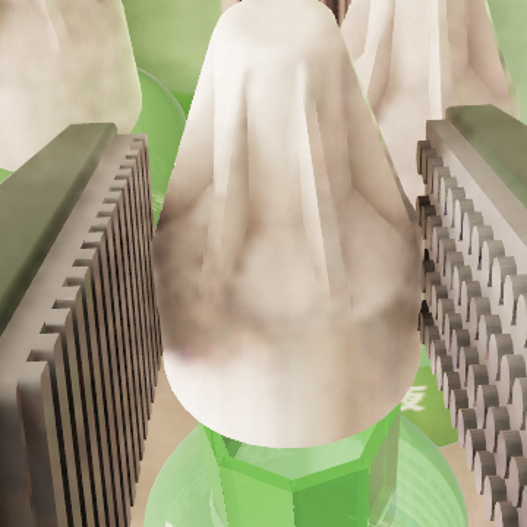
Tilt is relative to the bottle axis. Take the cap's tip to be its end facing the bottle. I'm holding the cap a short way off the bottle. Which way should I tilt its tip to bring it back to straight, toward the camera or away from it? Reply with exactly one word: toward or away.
away

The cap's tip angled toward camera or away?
toward

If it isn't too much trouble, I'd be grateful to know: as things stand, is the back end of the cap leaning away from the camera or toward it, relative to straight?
Away

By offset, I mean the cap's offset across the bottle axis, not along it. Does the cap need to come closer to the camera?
Yes.
